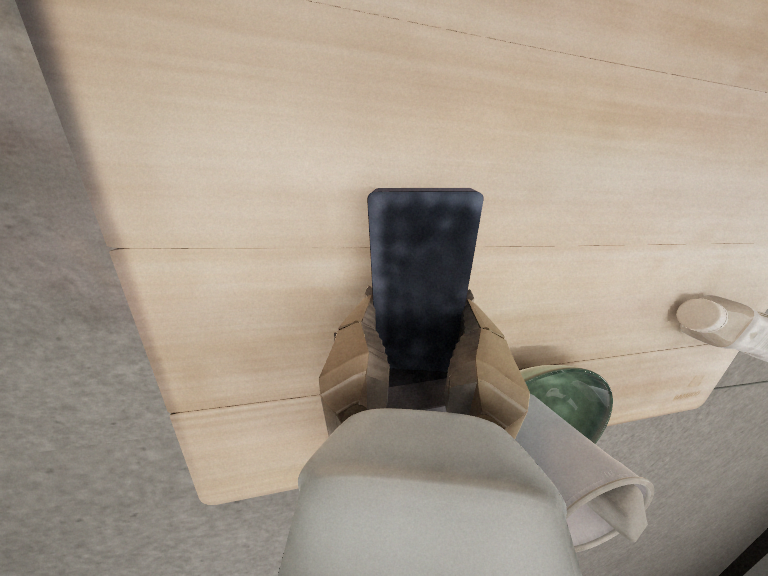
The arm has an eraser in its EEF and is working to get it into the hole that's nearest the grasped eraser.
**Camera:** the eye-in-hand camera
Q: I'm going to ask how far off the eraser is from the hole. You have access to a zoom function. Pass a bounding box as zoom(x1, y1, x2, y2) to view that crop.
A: zoom(250, 130, 590, 470)
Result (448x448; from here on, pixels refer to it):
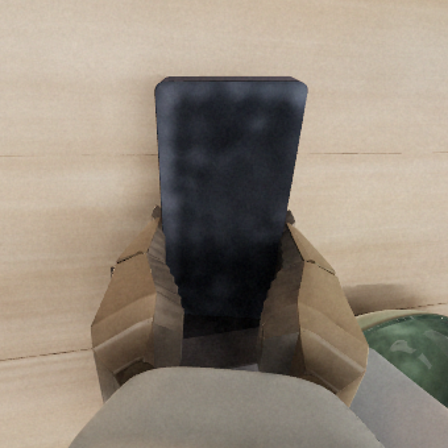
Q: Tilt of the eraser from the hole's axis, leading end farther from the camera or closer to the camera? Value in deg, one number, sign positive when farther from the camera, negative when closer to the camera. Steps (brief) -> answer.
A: Leading end at [216, 301]
50 mm back along its center line: [220, 230]
If it were straight, that would be at [221, 228]
The difference has a component of 1.8 px closer to the camera
At about 0.8 px/mm, that's 1.8 / 0.8 = 2.2 mm
Its back end leans asin(2.2 / 50) = 3° that way, so its leading end points farther from the camera
So: 3
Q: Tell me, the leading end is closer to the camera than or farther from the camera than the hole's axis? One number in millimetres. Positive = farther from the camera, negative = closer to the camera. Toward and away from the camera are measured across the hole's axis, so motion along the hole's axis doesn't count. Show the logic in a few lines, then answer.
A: Leading end at [216, 301], hole at [216, 315]
Gap along the axis ≈ 4.2 mm
Pushed straight in, it lands at [216, 307]
Its miss has a component of 8.4 px farther from the camera
Scale that way ≈ 1.08 px/mm
Offset = 8.4 / 1.08 = 7.8 mm
So: 7.8
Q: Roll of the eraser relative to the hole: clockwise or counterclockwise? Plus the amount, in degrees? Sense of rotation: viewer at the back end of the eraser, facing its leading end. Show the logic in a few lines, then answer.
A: Across its leading end, its midline runs from [171, 299] to [263, 304]
Matched to the hole, that would run from [172, 309] to [259, 295]
So it's rolled about 18° clockwise
So: clockwise, 18 deg
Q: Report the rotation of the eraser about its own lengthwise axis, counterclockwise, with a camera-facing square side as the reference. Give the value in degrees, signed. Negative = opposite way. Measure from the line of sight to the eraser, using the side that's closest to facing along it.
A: 3
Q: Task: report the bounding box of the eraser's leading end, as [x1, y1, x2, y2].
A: [168, 285, 266, 320]
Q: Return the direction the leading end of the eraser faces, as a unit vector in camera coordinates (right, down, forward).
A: [0.00, 0.90, 0.43]
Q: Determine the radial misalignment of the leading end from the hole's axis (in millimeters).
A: 7.8 mm
